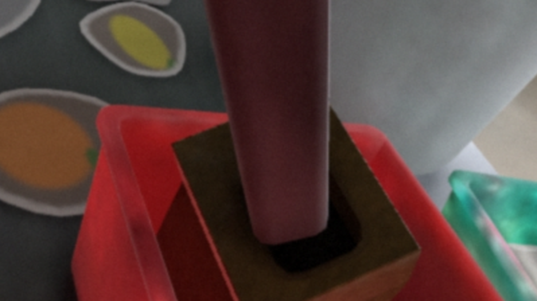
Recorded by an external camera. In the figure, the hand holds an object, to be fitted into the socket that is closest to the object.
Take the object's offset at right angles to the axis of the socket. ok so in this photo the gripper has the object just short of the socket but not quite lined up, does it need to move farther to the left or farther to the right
farther to the right

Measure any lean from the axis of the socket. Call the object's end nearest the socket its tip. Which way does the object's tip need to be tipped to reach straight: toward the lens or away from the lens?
Away from the lens, by 2°.

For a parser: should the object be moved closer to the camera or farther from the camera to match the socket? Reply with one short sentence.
It should be moved closer to the camera.

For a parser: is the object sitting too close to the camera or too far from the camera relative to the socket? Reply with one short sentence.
It is too far from the camera.

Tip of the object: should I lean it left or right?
Left.

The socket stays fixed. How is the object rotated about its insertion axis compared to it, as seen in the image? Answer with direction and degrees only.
clockwise 11 degrees
